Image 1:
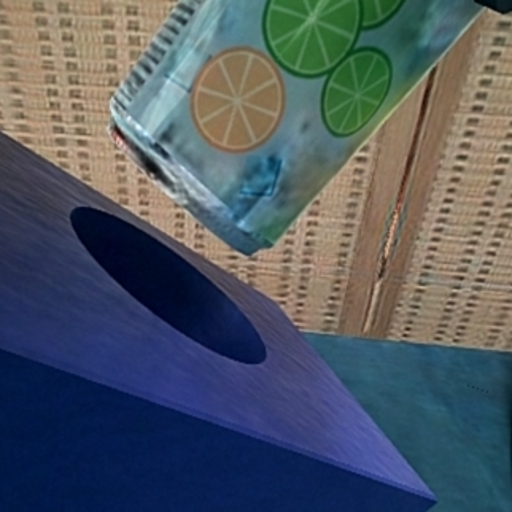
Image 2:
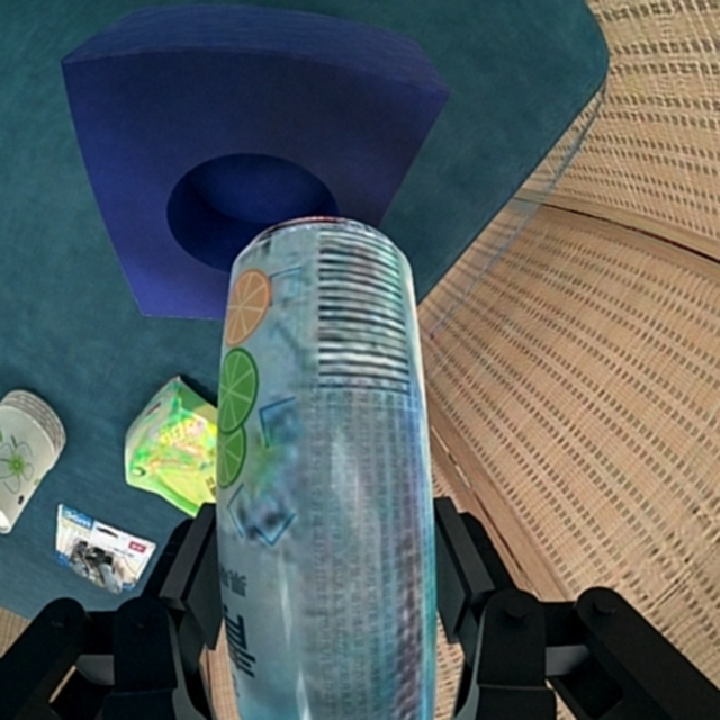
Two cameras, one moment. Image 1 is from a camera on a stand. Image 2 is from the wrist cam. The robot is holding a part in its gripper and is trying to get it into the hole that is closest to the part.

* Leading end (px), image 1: (181, 194)
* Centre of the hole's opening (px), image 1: (175, 283)
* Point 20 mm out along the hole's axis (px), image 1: (225, 217)
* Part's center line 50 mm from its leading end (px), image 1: (313, 28)
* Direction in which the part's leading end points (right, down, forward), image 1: [-0.65, 0.69, 0.31]
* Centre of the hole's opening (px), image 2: (251, 225)
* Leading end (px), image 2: (321, 267)
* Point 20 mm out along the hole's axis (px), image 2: (244, 272)
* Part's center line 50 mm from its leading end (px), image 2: (322, 427)
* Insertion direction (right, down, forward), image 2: [-0.06, -0.92, 0.38]
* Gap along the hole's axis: 15.2 mm
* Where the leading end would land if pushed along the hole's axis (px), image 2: (321, 232)
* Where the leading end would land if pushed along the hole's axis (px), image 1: (149, 240)

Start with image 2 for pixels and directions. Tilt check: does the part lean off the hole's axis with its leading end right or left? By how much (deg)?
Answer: 0°

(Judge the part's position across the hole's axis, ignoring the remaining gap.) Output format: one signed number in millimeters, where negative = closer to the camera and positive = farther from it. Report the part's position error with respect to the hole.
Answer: 1.8

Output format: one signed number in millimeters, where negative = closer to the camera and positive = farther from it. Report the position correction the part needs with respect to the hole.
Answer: -1.8

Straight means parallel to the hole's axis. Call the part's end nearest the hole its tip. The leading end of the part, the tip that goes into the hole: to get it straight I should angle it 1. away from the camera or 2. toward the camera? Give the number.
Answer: 1

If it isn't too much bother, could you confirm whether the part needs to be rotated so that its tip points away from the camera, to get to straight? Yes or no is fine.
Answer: Yes

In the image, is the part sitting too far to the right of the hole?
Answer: Yes

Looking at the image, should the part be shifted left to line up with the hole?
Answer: Yes
